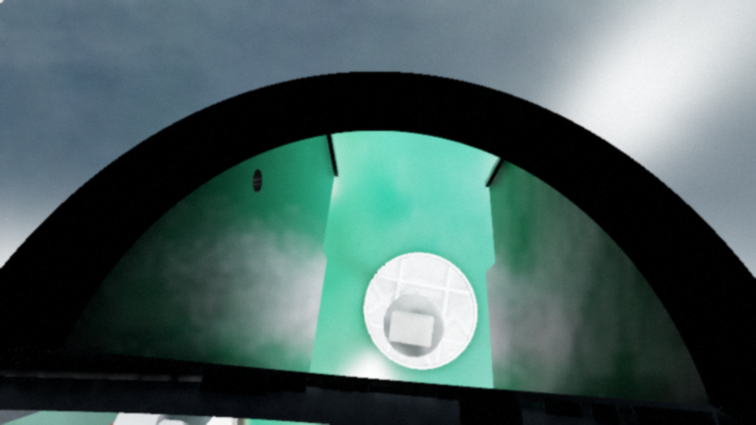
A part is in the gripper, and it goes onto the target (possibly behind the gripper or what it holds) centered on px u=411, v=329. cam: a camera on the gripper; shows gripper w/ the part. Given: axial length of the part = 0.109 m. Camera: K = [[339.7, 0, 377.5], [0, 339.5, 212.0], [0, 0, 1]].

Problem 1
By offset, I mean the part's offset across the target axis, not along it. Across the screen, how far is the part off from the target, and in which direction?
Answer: 2.1 mm to the left
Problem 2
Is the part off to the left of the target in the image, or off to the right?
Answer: It's off to the left.
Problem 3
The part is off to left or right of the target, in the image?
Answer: Left
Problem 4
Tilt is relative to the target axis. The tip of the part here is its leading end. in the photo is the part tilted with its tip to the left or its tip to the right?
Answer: left
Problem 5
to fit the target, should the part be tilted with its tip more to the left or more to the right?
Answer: right
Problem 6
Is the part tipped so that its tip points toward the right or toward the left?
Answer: Its tip points toward the left.
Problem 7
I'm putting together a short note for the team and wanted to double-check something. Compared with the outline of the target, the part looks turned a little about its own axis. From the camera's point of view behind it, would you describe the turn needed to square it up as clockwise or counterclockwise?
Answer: Clockwise
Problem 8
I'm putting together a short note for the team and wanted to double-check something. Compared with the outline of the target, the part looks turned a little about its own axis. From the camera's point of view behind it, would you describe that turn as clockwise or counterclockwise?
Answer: Counterclockwise
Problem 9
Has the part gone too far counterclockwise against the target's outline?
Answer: Yes
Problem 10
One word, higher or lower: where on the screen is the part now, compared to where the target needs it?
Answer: higher
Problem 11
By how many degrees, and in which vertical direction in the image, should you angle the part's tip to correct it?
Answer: 15° up
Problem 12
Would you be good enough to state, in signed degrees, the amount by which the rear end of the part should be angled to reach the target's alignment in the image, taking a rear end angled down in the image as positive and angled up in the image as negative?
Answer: +15°
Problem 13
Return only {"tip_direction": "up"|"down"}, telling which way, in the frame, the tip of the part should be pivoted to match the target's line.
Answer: {"tip_direction": "up"}
